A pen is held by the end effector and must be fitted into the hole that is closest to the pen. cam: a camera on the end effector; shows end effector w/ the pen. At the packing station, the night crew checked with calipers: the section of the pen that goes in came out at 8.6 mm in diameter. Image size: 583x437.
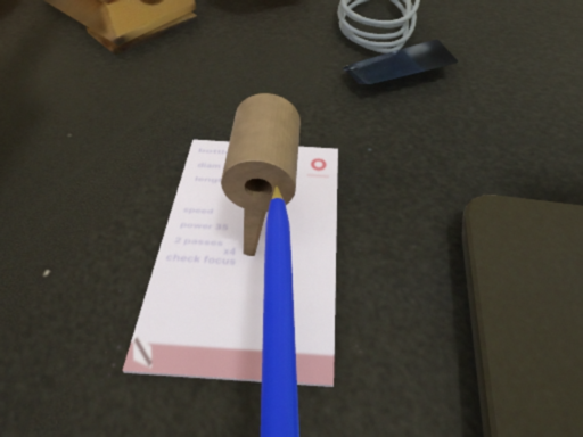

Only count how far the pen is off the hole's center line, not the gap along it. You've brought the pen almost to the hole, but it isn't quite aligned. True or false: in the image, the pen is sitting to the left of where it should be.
False

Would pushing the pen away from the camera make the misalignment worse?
No

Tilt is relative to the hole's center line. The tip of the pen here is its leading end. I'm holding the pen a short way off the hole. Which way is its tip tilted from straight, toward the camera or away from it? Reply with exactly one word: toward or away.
away

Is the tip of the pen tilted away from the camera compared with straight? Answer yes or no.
yes

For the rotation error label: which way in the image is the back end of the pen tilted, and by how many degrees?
Right, 4°

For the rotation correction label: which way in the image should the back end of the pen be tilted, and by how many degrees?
Left, 4°

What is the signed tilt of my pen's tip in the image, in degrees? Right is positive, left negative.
-4°
